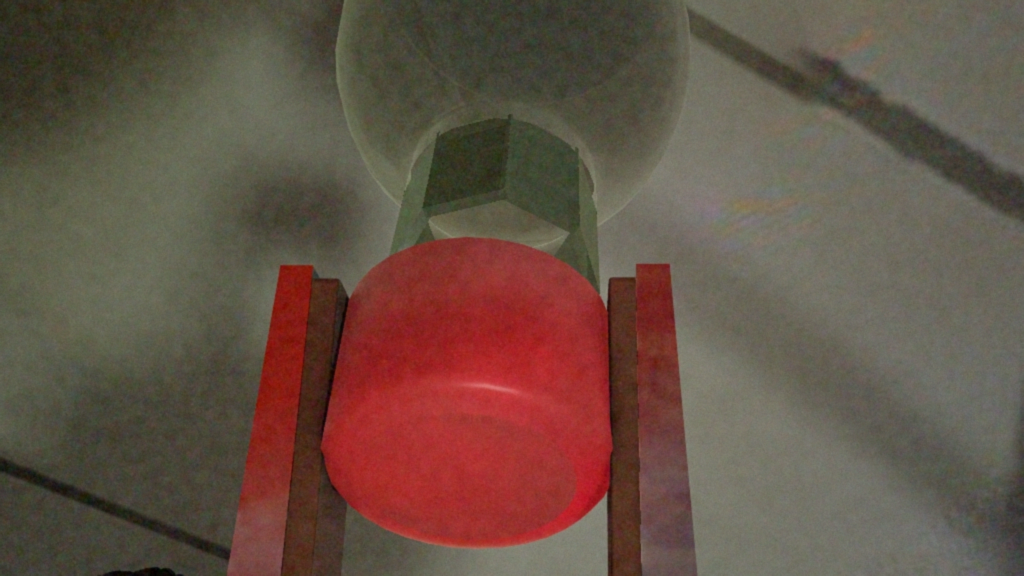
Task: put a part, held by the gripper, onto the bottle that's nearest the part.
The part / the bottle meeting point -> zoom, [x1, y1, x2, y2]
[200, 46, 730, 576]
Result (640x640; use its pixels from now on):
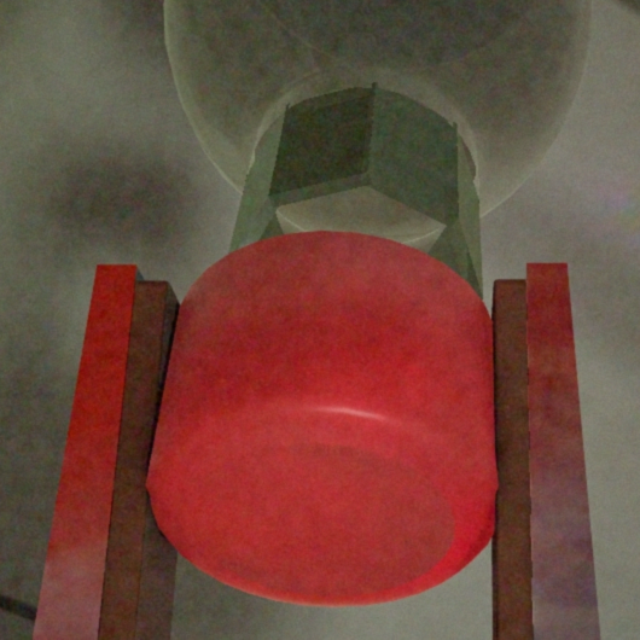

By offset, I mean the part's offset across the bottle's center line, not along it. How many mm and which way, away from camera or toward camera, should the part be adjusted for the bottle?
3.0 mm toward the camera.

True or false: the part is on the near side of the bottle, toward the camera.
False

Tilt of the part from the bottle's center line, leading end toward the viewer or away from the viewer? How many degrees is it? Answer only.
12° toward

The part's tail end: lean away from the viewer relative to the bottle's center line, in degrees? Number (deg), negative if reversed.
12

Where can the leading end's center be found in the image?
(337, 331)

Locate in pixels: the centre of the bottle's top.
(354, 284)

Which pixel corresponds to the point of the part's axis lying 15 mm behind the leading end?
(327, 452)

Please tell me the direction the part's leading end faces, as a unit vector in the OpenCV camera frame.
[0.04, -0.72, 0.69]

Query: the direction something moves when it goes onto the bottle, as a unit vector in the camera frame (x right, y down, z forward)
[0.04, -0.57, 0.82]

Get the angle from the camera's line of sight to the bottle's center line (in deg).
34

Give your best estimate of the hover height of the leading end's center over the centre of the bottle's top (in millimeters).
4.2

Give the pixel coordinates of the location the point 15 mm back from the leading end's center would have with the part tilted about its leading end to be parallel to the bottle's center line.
(326, 429)

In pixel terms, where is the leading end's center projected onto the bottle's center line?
(351, 308)

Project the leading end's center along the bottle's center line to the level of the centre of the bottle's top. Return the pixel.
(339, 307)
